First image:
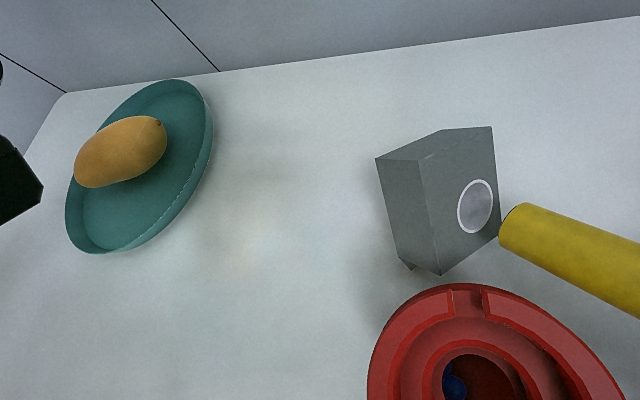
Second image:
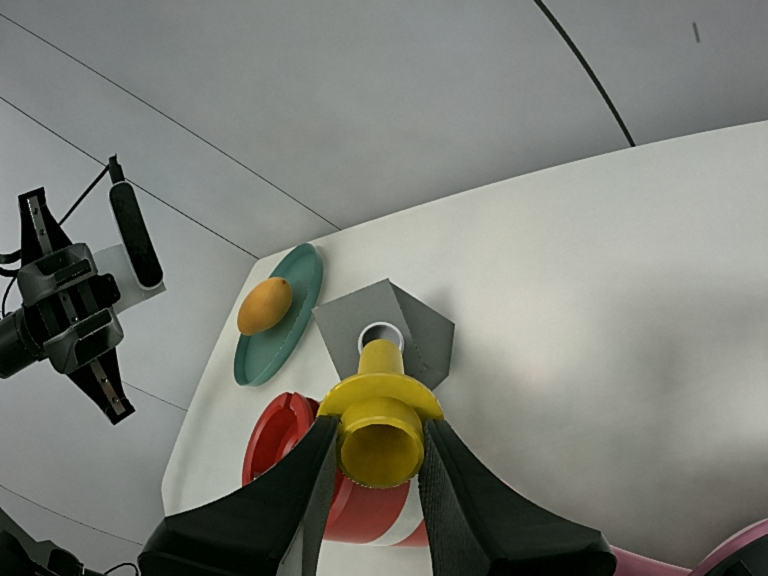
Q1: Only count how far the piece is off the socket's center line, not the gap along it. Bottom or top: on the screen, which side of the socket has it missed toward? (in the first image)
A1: bottom
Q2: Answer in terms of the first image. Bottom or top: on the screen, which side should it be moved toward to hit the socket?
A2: top
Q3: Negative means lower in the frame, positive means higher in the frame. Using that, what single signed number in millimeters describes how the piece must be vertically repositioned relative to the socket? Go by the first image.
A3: +4.3 mm
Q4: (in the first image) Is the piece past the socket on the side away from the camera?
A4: Yes
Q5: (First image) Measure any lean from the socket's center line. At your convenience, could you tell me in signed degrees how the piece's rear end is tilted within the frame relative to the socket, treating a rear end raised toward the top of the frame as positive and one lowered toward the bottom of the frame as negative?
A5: -13°
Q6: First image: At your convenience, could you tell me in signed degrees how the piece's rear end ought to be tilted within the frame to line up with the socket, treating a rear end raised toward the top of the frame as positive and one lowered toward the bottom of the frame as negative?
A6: +13°
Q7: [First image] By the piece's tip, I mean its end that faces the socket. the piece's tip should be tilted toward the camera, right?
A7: no
